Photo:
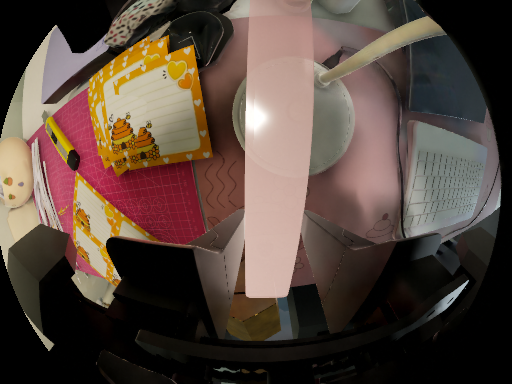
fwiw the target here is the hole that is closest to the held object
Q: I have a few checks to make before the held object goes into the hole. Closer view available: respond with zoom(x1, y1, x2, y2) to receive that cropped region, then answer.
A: zoom(190, 140, 430, 380)
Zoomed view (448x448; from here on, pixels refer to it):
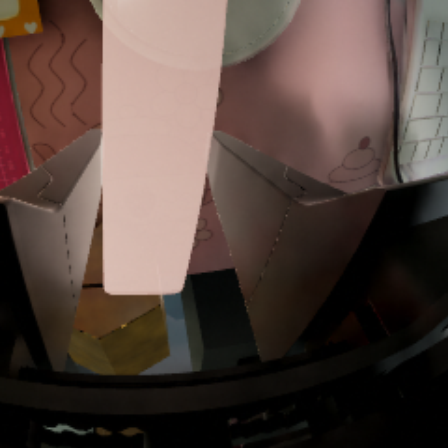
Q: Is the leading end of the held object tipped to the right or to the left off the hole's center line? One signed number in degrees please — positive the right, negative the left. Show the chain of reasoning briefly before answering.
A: Leading end at (143, 293)
50 mm back along its center line: (151, 210)
If it were straight, that would be at (124, 210)
The difference has a component of 26.0 px to the right
At about 2.79 px/mm, that's 26.0 / 2.79 = 9.3 mm
Its rear end leans asin(9.3 / 50) = 11° that way, so its leading end points to the left
So: -11
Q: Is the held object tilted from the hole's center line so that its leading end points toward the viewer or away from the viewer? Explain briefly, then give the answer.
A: Leading end at (143, 293)
50 mm back along its center line: (151, 210)
If it were straight, that would be at (124, 210)
The difference has a component of 5.5 px toward the viewer
At about 1.74 px/mm, that's 5.5 / 1.74 = 3.2 mm
Its rear end leans asin(3.2 / 50) = 4° that way, so its leading end points away from the viewer
So: Away
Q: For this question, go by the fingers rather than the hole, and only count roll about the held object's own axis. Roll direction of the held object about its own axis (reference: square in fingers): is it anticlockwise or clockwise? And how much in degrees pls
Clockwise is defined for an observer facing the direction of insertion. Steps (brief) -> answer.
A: Across its leading end, its midline runs from (105, 293) to (180, 291)
Square in the fingers, that would run from (105, 292) to (180, 291)
So it's rolled about 1° anticlockwise
So: Anticlockwise, 1 degree
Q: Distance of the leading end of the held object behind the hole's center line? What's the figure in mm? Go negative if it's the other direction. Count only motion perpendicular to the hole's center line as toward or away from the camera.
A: -14.0
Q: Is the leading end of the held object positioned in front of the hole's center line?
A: Yes
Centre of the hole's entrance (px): (101, 285)
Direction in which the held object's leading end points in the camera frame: [-0.02, 0.94, 0.35]
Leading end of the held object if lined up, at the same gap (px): (100, 281)
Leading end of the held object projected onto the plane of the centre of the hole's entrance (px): (144, 296)
